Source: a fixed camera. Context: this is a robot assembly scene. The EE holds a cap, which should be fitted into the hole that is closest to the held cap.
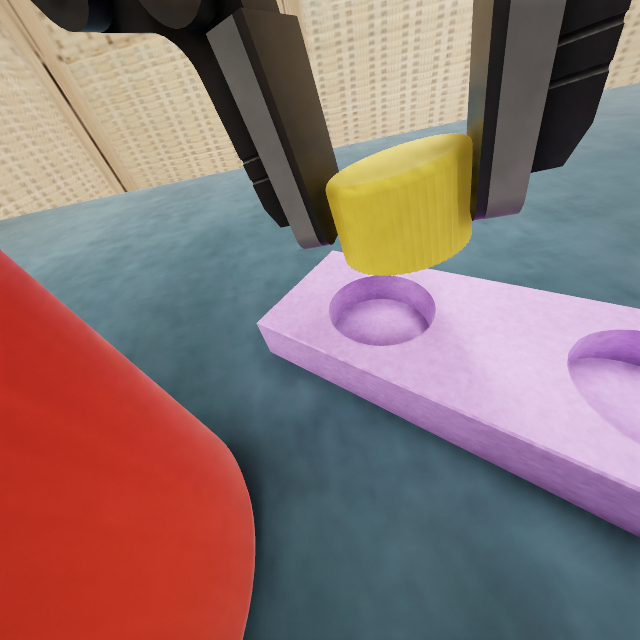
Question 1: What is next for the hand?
Tilt the cap's rear end 10° right and 3° toward the camera, pivoting on its leading end. Move the cap 6 mm left. Then push it straight in.
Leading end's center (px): (402, 242)
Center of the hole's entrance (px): (379, 305)
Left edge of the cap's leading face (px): (345, 254)
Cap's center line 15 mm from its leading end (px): (393, 178)
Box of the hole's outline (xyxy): [328, 275, 435, 345]
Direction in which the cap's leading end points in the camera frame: [0.33, 0.73, 0.60]
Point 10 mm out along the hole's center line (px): (379, 279)
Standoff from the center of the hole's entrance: 21 mm
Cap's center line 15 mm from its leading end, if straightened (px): (406, 177)
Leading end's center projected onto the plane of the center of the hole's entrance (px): (398, 306)
